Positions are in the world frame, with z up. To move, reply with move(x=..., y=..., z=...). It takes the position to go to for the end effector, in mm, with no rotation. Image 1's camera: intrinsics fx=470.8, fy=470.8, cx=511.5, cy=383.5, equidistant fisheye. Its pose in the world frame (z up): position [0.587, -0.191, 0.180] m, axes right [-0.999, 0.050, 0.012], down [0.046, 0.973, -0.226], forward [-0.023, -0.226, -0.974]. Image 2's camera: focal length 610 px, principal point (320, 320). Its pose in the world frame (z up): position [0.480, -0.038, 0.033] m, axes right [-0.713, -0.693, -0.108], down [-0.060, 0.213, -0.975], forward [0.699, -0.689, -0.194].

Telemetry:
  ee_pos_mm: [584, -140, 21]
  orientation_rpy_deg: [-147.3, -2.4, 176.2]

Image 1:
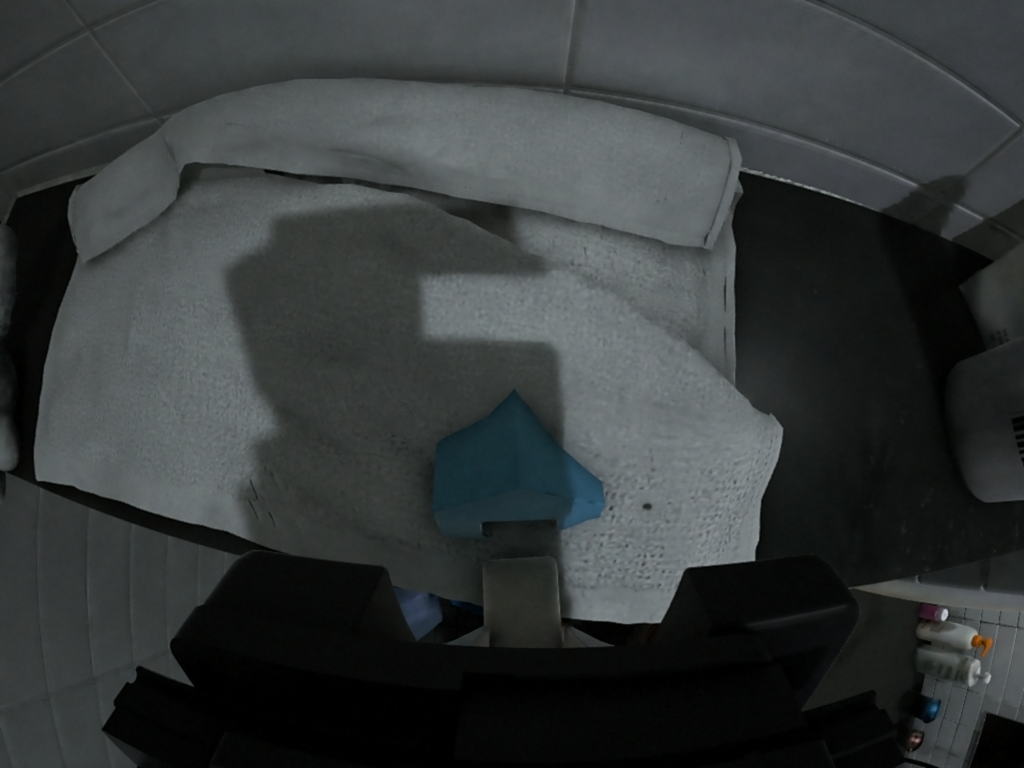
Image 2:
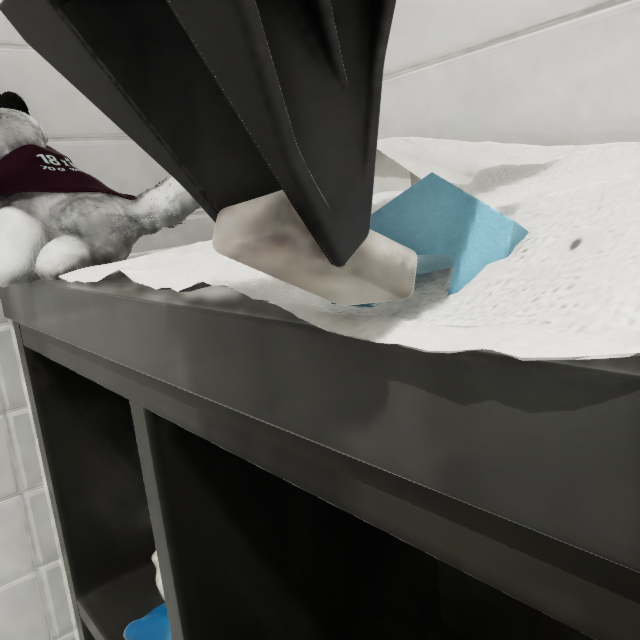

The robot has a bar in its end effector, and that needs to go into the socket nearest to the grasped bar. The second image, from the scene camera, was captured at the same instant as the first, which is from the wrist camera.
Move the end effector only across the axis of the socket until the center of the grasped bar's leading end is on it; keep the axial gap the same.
move(x=584, y=-141, z=24)

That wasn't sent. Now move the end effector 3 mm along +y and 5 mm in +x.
move(x=589, y=-137, z=21)
